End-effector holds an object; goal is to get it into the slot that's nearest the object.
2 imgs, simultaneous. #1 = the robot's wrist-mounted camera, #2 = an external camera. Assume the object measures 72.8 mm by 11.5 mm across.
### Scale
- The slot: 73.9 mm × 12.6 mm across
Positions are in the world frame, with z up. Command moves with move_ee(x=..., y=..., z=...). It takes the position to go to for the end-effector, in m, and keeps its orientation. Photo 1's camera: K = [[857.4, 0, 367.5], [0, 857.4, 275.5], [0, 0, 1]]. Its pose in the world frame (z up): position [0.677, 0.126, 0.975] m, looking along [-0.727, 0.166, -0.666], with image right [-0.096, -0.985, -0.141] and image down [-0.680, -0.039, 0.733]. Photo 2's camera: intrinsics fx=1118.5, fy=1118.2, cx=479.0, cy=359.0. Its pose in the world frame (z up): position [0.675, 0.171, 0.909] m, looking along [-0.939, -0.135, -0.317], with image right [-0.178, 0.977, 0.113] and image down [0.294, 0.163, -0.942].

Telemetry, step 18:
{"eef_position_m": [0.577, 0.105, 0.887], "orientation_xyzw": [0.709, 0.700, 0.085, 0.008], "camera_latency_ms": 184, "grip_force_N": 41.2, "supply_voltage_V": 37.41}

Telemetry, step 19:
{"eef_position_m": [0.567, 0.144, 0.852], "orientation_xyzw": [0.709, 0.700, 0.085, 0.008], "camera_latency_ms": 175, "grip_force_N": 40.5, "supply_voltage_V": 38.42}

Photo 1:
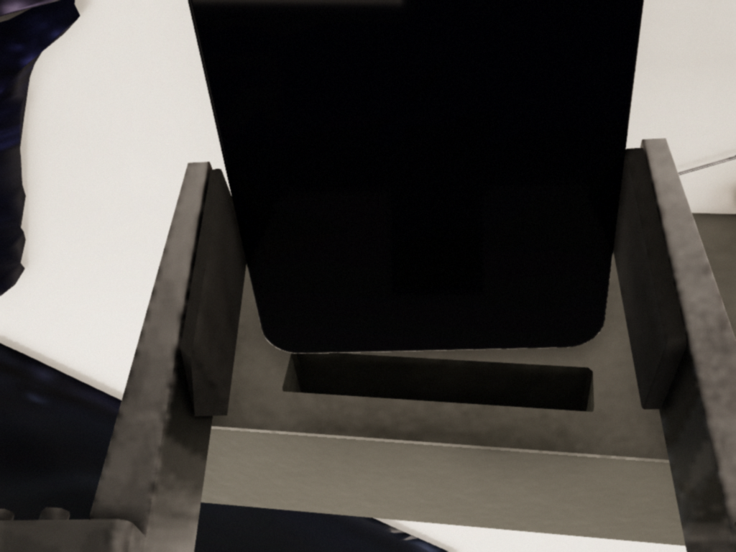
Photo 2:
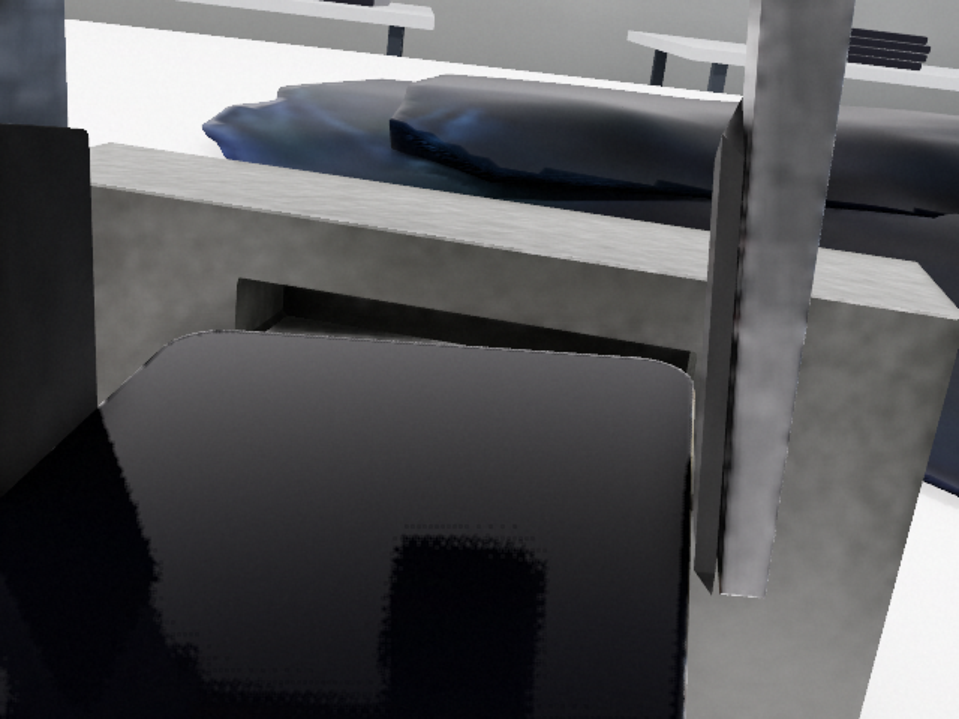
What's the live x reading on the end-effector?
0.567

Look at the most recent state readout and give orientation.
[0.709, 0.700, 0.085, 0.008]

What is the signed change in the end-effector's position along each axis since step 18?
[-0.010, 0.039, -0.035]

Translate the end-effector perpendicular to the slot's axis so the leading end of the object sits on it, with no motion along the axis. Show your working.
Now at [0.567, 0.144, 0.852]
Move by [0.000, 0.000, -0.002]
x: 0.567 + 0.000 = 0.567
y: 0.144 + 0.000 = 0.144
z: 0.852 - 0.002 = 0.850
=> move_ee(x=0.567, y=0.144, z=0.850)
